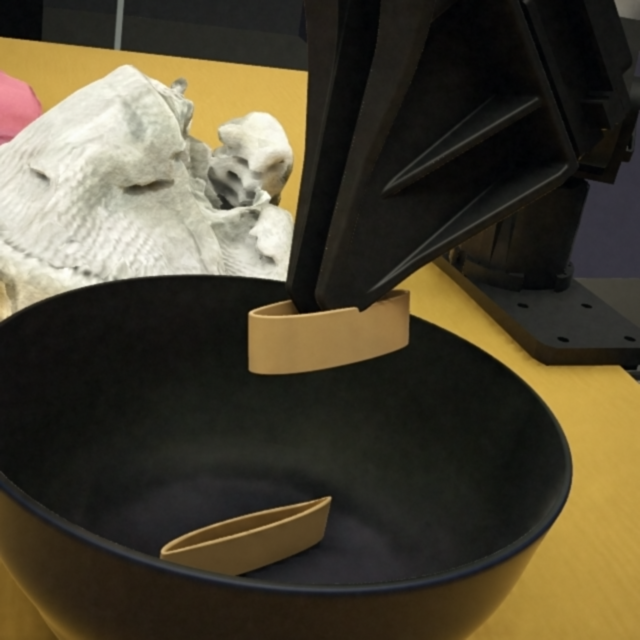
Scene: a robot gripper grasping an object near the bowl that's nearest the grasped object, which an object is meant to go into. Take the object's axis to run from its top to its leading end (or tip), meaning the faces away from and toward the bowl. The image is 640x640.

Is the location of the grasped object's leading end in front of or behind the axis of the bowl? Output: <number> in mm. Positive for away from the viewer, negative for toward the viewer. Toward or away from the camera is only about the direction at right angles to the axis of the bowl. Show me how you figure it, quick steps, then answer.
Leading end at (330, 357), bowl at (273, 392)
Gap along the axis ≈ 15.1 mm
Pushed straight in, it lands at (321, 405)
Its miss has a component of 5.0 px toward the viewer
Scale that way ≈ 1.68 px/mm
Offset = 5.0 / 1.68 = 3.0 mm
Answer: -3.0

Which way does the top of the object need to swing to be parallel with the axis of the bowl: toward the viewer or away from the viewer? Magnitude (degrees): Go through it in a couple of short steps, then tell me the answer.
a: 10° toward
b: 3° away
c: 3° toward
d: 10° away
If it were straight, the object would be seen about 64° from end-on
It's seen about 74° from end-on
Its top leans 74 - 64 = 10° away from the viewer, so its leading end points toward the viewer
Answer: a
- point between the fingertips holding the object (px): (310, 308)
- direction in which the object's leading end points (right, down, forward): [-0.01, 0.97, 0.25]
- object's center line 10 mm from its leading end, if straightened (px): (336, 325)
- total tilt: 13°
